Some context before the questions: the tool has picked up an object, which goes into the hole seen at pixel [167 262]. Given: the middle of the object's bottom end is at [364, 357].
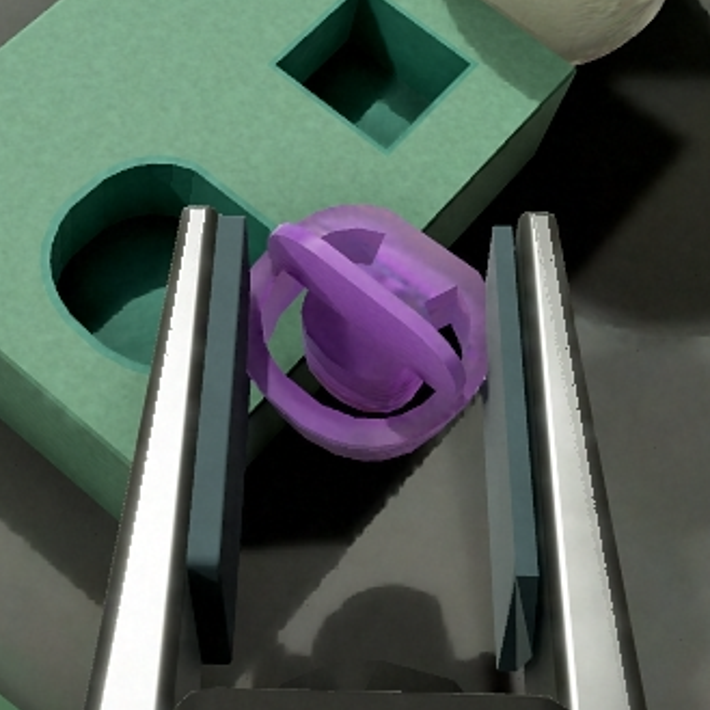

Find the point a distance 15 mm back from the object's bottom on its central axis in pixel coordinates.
[366, 309]
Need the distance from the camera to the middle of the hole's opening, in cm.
19.3 cm
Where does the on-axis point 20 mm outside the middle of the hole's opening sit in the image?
[175, 183]
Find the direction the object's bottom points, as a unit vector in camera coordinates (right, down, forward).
[0.02, 0.40, 0.92]
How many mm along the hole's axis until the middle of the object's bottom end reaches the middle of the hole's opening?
12 mm
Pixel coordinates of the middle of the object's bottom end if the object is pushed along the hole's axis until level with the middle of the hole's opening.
[349, 395]
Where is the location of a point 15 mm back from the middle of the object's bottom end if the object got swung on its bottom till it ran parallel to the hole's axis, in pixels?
[387, 301]
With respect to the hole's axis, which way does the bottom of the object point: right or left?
right
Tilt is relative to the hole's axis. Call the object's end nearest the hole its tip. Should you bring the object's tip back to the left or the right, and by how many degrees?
The left, 7.9°
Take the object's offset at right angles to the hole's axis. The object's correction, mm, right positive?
-27 mm
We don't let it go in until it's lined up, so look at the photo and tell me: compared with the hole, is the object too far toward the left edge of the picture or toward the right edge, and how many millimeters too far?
Toward the right edge, 27 mm
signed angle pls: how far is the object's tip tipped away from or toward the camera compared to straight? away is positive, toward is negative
+5.5°
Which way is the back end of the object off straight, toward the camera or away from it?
Toward the camera, by 5.5°.
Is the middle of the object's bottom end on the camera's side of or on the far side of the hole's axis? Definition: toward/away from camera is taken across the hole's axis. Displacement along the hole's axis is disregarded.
camera's side
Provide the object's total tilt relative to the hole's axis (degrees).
9.6
